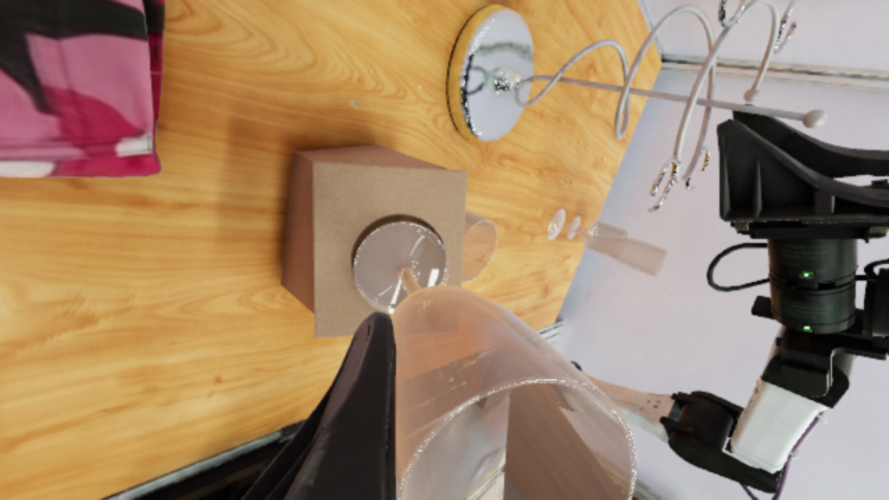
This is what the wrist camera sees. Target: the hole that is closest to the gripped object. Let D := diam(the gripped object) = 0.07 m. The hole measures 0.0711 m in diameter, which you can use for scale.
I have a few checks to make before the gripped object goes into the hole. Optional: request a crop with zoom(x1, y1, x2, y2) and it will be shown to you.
zoom(240, 110, 630, 500)
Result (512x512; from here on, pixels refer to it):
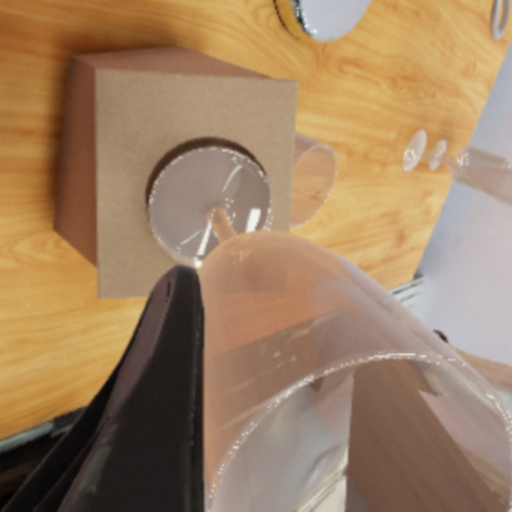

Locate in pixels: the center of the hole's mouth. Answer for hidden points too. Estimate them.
(209, 199)

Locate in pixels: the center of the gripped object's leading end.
(212, 208)

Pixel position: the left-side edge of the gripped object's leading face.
(148, 212)

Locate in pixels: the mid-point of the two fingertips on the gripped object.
(304, 317)

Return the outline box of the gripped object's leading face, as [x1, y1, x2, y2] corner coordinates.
[148, 146, 273, 268]

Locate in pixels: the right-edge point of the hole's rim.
(270, 196)

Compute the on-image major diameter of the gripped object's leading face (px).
126 px

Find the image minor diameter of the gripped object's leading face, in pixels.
120 px

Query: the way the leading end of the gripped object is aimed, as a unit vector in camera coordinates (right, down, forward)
[-0.22, -0.17, 0.96]

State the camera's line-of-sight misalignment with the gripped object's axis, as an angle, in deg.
14°

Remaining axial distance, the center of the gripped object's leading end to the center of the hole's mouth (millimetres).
Can't tell exactly when looking along the axis: probably 0 to 26 mm. A side view would help.

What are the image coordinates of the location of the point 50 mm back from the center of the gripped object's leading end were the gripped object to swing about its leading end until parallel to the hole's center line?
(224, 233)

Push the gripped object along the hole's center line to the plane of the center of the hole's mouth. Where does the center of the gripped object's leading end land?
(211, 207)

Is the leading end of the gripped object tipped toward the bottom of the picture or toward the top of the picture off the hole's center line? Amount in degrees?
down, 1°

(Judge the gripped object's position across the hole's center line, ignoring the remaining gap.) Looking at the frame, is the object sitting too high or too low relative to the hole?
Too low
